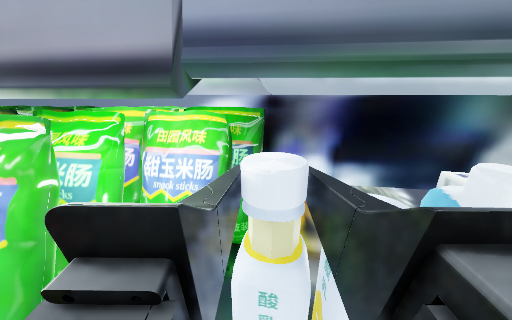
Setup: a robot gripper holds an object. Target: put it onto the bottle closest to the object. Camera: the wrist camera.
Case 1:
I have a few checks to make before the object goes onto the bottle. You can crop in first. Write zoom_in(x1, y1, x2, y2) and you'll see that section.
zoom_in(220, 130, 340, 250)
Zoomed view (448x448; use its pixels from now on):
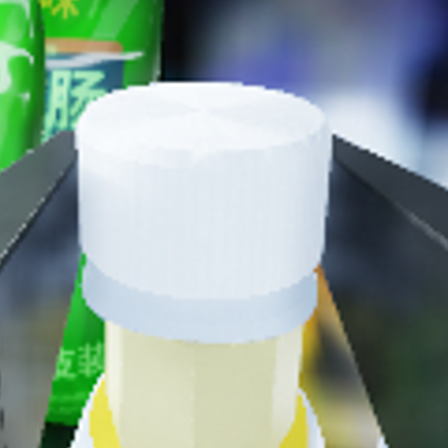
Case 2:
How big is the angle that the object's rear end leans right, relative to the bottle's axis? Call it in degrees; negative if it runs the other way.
-1
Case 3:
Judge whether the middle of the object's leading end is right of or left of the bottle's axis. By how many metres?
left, 0.0009 m
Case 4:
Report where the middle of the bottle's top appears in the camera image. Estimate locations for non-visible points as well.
(203, 288)
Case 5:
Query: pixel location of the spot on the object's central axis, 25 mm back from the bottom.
(202, 119)
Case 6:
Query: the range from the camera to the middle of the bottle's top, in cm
11.0 cm
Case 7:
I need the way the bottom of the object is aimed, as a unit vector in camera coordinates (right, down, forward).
[0.00, 0.96, 0.28]
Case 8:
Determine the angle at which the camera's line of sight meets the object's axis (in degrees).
60°
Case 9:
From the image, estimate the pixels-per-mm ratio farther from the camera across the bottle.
3.4
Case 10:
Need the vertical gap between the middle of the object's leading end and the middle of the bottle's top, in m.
0.0027 m
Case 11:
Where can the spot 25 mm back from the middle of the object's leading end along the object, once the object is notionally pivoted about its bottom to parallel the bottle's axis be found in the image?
(204, 120)
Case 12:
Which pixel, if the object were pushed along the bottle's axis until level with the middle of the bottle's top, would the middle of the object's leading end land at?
(197, 286)
